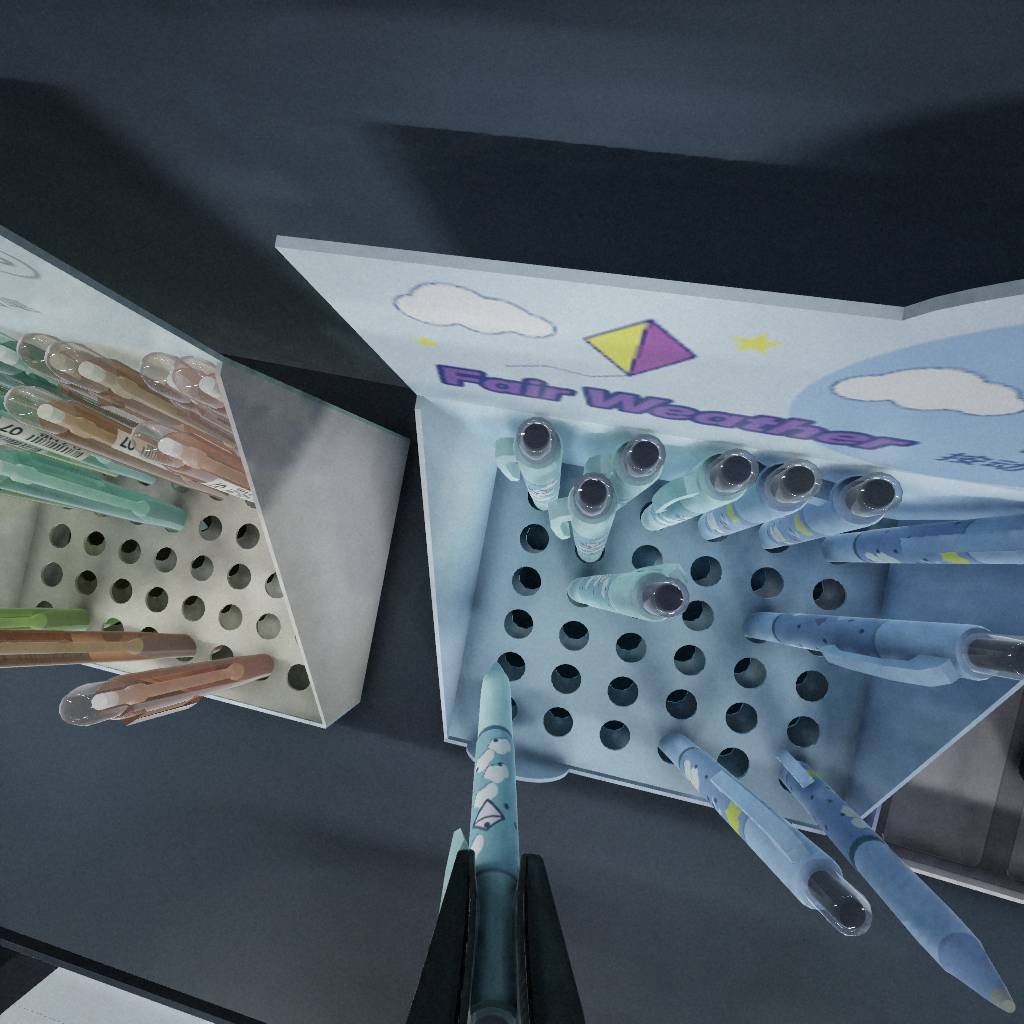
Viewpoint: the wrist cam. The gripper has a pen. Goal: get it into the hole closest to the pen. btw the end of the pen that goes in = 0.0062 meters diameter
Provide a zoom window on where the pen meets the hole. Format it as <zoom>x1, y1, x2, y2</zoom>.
<zoom>440, 610, 540, 710</zoom>
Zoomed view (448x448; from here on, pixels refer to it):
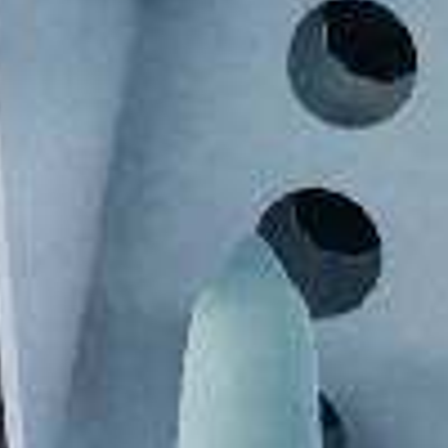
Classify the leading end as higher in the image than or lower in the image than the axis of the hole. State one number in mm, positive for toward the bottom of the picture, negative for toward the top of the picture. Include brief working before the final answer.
Leading end at (252, 245), hole at (316, 254)
Gap along the axis ≈ 10.9 mm
Pushed straight in, it lands at (275, 215)
Its miss has a component of 36.5 px toward the top of the picture
Scale that way ≈ 11.41 px/mm
Offset = 36.5 / 11.41 = 3.2 mm
So: -3.2
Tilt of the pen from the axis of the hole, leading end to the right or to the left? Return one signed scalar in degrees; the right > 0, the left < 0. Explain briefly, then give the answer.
Leading end at (252, 245)
20 mm back along its center line: (250, 362)
If it were straight, that would be at (203, 308)
The difference has a component of 44.9 px to the right
At about 12.85 px/mm, that's 44.9 / 12.85 = 3.5 mm
Its back end leans asin(3.5 / 20) = 10° that way, so its leading end points to the left
So: -10
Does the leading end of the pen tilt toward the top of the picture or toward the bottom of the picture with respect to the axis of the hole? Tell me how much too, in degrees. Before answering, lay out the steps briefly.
Leading end at (252, 245)
20 mm back along its center line: (250, 362)
If it were straight, that would be at (203, 308)
The difference has a component of 53.9 px toward the bottom of the picture
At about 13.16 px/mm, that's 53.9 / 13.16 = 4.1 mm
Its back end leans asin(4.1 / 20) = 12° that way, so its leading end points toward the top of the picture
So: 12° up
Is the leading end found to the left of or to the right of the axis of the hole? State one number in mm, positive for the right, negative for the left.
-3.7
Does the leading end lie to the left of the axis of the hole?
yes
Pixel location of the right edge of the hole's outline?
(383, 256)
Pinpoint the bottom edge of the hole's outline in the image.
(316, 321)
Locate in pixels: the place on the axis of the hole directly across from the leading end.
(295, 285)
